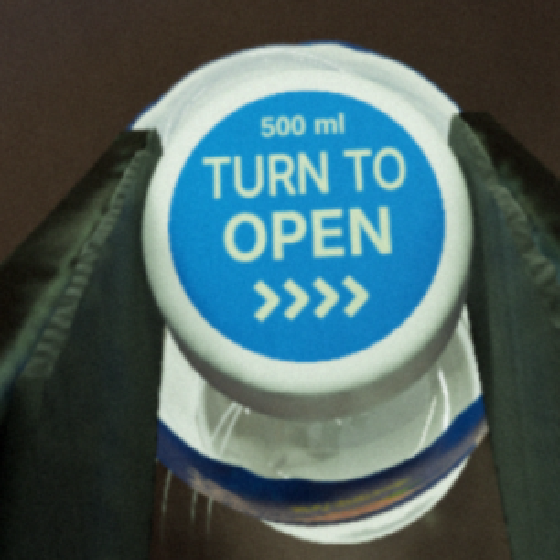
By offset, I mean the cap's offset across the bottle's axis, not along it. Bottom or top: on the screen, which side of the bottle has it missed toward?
bottom
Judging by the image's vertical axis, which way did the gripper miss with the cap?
Down
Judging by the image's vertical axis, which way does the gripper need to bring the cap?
Up
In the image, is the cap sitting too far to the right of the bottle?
Yes
